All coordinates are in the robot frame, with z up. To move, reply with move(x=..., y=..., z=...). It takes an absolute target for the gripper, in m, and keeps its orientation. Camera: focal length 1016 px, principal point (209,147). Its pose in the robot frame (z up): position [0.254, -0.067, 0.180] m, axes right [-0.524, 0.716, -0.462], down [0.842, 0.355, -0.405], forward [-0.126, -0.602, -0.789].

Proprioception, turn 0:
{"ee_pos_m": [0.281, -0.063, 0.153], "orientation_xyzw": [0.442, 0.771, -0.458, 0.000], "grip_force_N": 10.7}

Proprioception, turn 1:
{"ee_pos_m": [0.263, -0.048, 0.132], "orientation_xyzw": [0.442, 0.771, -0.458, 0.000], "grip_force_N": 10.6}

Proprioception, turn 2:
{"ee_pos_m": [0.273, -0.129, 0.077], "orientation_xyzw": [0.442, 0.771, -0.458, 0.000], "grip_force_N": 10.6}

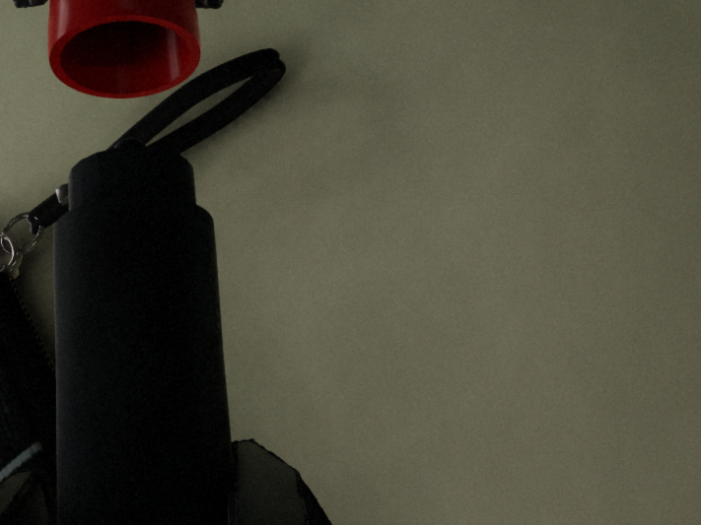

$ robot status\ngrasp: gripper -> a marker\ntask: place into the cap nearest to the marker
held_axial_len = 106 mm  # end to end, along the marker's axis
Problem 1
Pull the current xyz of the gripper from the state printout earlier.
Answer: [0.273, -0.129, 0.077]
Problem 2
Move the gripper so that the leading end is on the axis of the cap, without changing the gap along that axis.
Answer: move(x=0.272, y=-0.128, z=0.078)
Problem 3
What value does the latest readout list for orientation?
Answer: [0.442, 0.771, -0.458, 0.000]
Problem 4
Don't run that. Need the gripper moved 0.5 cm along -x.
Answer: move(x=0.268, y=-0.129, z=0.077)
